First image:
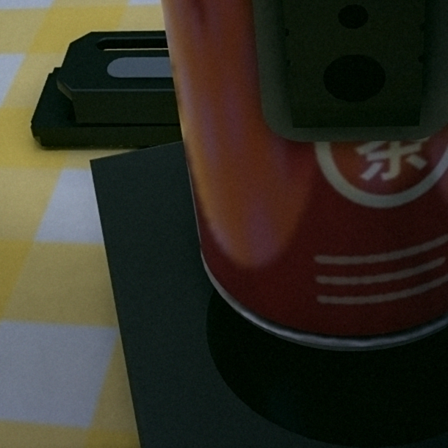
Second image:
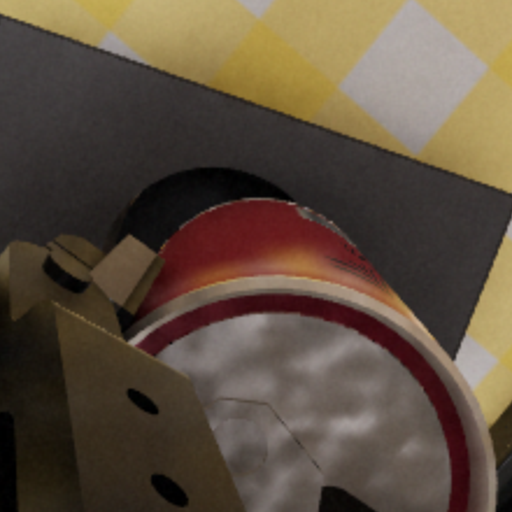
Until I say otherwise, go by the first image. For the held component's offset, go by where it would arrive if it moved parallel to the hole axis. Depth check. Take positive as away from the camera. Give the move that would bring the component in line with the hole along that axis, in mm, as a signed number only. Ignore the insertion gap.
-11.2
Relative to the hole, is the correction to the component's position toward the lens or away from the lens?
Toward the lens
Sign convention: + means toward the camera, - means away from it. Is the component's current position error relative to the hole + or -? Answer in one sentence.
The error is -.
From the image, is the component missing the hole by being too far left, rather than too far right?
Yes
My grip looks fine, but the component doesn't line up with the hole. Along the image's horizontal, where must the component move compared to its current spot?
To the right of it.
